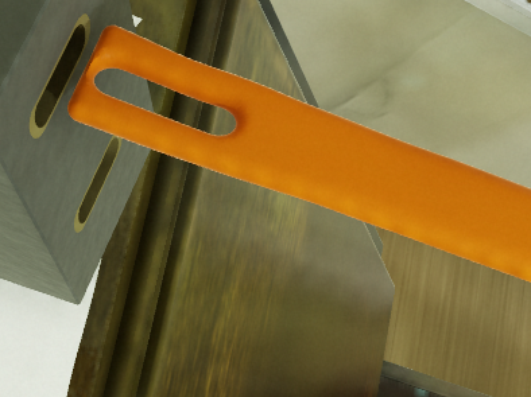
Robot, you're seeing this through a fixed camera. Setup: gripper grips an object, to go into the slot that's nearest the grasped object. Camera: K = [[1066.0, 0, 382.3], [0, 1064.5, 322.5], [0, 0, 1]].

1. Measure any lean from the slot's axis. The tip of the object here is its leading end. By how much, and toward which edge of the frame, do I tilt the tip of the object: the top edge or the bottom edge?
2° toward the bottom edge
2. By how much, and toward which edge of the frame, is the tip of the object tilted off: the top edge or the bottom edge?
2° toward the top edge
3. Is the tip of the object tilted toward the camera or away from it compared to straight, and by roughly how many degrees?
Toward the camera, 10°
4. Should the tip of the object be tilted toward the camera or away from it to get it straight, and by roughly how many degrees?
Away from the camera, 10°
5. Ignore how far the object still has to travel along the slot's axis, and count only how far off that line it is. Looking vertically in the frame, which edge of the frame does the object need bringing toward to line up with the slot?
The bottom edge
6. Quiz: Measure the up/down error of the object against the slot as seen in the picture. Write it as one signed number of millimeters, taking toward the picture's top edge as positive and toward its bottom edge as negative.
+3 mm
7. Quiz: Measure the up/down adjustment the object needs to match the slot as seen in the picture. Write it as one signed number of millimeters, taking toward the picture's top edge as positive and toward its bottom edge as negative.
-3 mm
